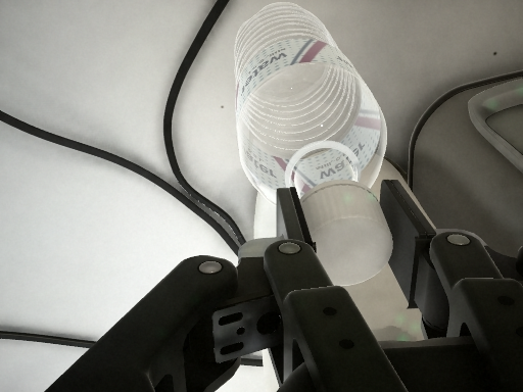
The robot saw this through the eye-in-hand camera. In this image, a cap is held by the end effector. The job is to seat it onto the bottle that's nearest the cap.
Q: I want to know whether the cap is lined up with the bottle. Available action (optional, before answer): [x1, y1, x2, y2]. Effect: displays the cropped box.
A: [230, 70, 430, 270]
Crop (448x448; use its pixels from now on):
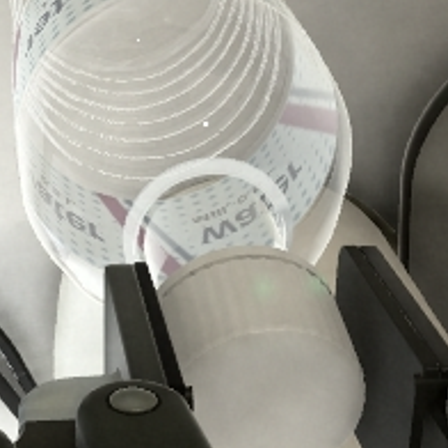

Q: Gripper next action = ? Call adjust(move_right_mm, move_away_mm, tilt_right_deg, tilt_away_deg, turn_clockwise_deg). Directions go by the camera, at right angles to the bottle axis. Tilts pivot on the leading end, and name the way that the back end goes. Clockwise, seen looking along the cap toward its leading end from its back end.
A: adjust(-0.2, 5.5, 1, -5, 0)
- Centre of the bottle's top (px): (224, 289)
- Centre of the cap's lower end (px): (238, 327)
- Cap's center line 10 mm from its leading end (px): (251, 372)
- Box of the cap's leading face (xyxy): [140, 245, 334, 402]
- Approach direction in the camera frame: [-0.06, -0.50, 0.86]
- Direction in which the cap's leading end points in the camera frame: [-0.07, -0.58, 0.81]
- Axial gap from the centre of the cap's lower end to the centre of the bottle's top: 19 mm
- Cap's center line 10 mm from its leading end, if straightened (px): (251, 367)
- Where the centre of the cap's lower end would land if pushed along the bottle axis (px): (216, 260)
